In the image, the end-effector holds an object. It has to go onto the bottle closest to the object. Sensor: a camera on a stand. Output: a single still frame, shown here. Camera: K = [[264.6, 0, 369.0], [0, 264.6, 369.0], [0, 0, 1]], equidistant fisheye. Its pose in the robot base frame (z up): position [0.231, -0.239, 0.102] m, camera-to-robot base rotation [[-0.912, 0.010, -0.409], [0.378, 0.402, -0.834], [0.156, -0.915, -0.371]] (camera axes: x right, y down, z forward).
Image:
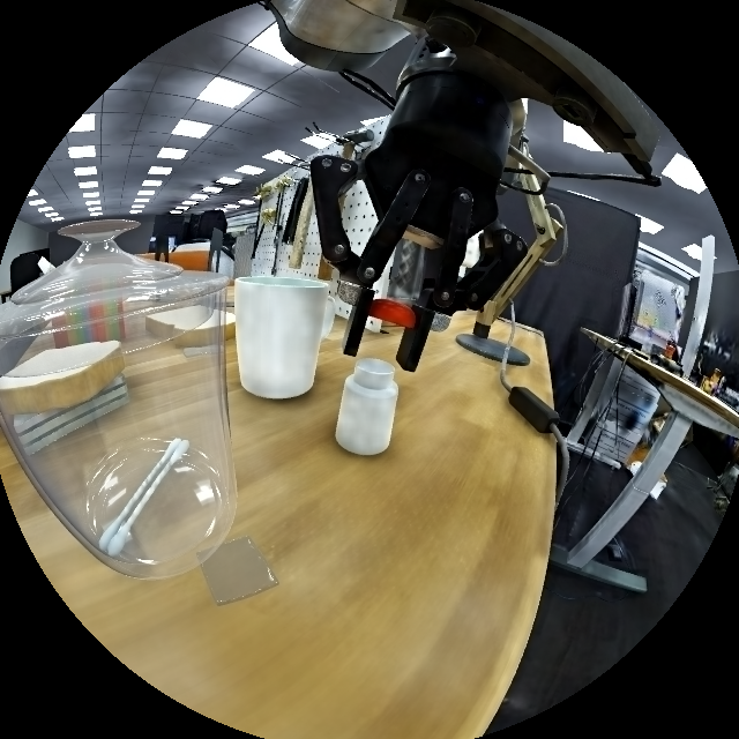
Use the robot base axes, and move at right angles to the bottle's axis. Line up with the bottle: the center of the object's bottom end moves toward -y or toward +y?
+y
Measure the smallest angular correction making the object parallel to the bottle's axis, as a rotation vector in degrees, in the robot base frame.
[-6, 10, 0]
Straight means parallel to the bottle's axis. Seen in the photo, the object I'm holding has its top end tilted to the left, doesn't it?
No
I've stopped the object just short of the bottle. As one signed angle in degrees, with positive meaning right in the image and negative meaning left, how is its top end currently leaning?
6°
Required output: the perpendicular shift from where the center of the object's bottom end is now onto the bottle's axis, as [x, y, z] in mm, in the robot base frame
[9.3, 11.5, 0.0]
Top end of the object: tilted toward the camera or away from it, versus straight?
Away
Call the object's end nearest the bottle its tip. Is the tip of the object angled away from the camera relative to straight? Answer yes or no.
no
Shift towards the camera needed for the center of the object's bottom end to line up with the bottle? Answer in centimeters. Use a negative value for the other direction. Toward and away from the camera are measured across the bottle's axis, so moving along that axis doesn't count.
+1.45
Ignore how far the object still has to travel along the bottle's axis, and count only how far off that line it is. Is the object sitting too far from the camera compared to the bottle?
Yes
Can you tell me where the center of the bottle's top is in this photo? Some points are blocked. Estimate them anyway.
[375, 365]
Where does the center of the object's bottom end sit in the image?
[388, 321]
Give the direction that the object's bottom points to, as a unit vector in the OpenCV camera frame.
[-0.28, 0.94, 0.20]
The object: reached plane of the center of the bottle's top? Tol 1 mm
No
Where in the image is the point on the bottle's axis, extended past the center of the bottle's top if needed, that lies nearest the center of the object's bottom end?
[382, 325]
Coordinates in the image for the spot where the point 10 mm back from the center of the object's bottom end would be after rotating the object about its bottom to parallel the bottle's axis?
[391, 304]
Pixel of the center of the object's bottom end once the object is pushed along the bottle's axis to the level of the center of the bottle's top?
[382, 357]
